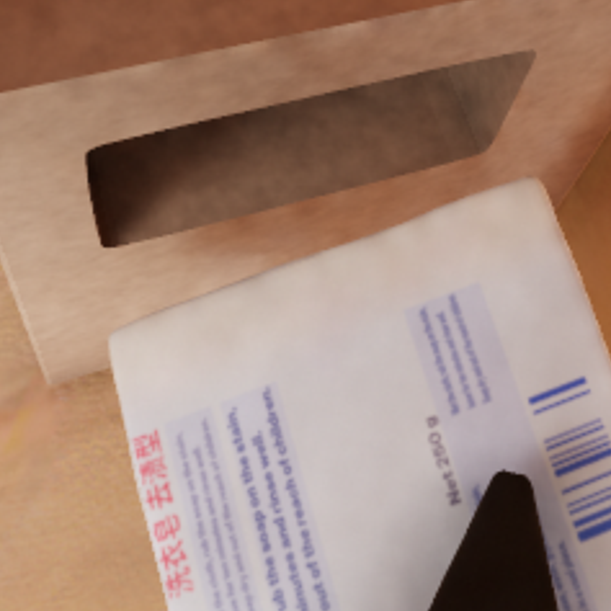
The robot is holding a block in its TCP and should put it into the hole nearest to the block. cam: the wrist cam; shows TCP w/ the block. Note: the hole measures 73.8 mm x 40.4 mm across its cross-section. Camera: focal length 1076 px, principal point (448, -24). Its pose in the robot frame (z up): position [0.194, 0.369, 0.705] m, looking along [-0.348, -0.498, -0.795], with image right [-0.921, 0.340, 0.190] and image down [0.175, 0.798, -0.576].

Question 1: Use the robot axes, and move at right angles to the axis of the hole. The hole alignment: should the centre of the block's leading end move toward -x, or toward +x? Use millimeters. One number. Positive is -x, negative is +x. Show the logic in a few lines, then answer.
Move to the right ≈ 2.6 mm, along [-0.98, 0.00, 0.21]
Move away from the viewer ≈ -10.3 mm, along [-0.21, 0.00, -0.98]
x: 2.6 × -0.98 + -10.3 × -0.21 = -0.4 mm
Answer: 0.4
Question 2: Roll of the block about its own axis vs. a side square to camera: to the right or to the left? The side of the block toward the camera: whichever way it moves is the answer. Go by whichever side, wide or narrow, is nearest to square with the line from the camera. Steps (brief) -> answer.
Across its leading end, its midline runs from (136, 336) to (525, 188)
Square to the camera, that would run from (132, 334) to (524, 191)
So it's rolled about 4° to the left
Answer: Left
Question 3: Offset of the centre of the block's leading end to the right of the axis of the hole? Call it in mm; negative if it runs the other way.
-2.6
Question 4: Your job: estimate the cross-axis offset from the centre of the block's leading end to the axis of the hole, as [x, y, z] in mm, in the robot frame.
[-0.3, 0.0, 10.7]
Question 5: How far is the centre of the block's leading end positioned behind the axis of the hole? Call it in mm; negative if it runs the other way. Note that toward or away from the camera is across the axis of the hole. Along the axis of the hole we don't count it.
10.3
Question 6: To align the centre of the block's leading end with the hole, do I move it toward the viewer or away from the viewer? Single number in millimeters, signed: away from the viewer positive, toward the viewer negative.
-10.3
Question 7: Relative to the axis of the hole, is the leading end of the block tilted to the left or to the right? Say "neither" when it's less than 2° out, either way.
neither
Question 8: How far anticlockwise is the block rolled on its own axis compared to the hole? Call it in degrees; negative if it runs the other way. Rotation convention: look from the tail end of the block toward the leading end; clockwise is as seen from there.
16
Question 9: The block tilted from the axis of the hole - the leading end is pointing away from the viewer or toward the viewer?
Toward
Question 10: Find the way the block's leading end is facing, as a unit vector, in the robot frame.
[0.04, -0.99, 0.14]
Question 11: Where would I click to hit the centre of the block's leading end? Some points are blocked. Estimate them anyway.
(335, 260)
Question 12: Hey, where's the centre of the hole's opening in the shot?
(317, 150)
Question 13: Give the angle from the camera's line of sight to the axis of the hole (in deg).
66
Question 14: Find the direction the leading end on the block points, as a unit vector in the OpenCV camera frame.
[-0.35, -0.86, 0.37]
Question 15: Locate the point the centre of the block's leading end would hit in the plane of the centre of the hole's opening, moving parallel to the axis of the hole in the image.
(309, 178)
